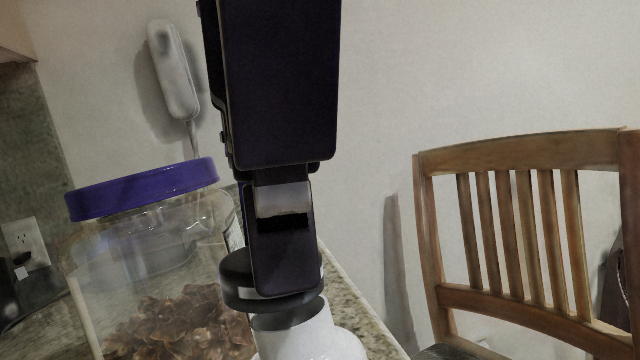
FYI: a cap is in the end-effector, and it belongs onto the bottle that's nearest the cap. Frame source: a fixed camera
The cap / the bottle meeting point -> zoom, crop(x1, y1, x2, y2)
crop(230, 180, 410, 360)
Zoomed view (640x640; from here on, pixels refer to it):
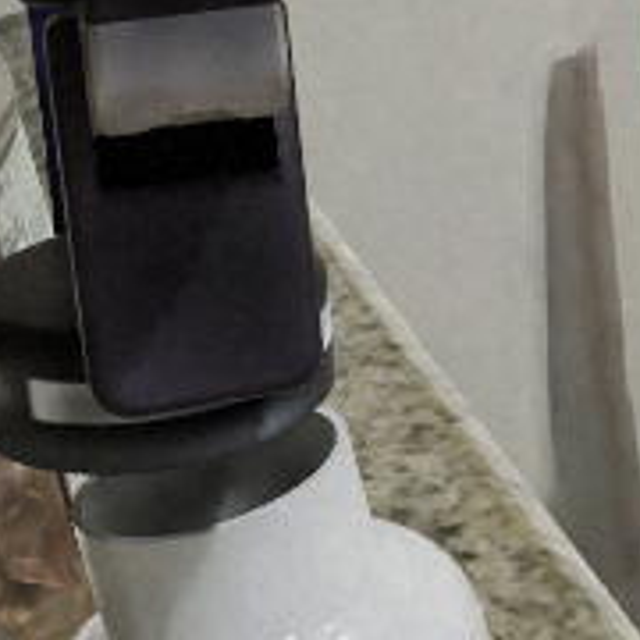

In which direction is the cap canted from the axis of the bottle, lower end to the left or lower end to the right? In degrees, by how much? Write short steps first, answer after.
Lower end at [156, 389]
10 mm back along its center line: [147, 304]
If it were straight, that would be at [132, 305]
The difference has a component of 14.8 px to the right
At about 9.21 px/mm, that's 14.8 / 9.21 = 1.6 mm
Its tail end leans asin(1.6 / 10) = 9° that way, so its lower end points to the left
So: Left, 9°

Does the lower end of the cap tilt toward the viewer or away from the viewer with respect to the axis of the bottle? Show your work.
If it were straight, the cap would be seen about 71° from end-on
It's seen about 67° from end-on
Its tail end leans 71 - 67 = 4° toward the viewer, so its lower end points away from the viewer
So: Away

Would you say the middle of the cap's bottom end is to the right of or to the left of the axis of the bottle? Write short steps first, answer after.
Lower end at [156, 389], bottle at [209, 466]
Gap along the axis ≈ 9.5 mm
Pushed straight on, it lands at [178, 468]
Its miss has a component of 30.8 px to the left
Scale that way ≈ 9.12 px/mm
Offset = 30.8 / 9.12 = 3.4 mm
So: Left
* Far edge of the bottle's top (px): [194, 416]
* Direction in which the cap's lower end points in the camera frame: [0.08, 0.98, 0.16]
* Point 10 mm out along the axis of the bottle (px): [186, 382]
